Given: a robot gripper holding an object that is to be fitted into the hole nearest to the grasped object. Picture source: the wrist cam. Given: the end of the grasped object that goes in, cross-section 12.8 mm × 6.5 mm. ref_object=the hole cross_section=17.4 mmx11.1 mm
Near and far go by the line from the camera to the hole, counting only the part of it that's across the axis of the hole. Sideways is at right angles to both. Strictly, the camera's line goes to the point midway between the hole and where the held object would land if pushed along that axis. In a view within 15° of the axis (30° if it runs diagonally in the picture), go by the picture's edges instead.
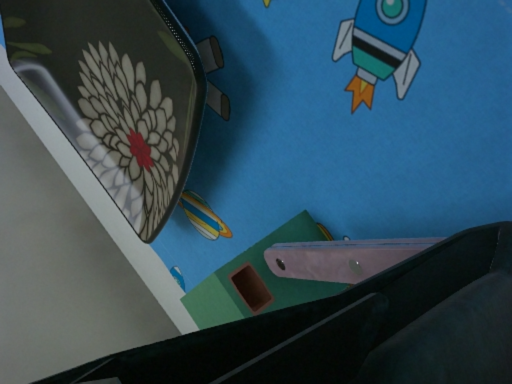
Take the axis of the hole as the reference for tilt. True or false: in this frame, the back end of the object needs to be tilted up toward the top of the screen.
True
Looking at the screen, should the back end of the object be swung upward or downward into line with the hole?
upward
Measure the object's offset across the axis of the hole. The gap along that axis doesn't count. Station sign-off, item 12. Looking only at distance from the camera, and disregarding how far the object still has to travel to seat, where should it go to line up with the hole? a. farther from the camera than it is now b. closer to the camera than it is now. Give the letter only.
b
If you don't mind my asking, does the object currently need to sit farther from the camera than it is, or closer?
closer
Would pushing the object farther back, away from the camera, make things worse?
Yes
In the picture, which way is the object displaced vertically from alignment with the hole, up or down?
Up
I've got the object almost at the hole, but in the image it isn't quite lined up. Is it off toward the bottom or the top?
top
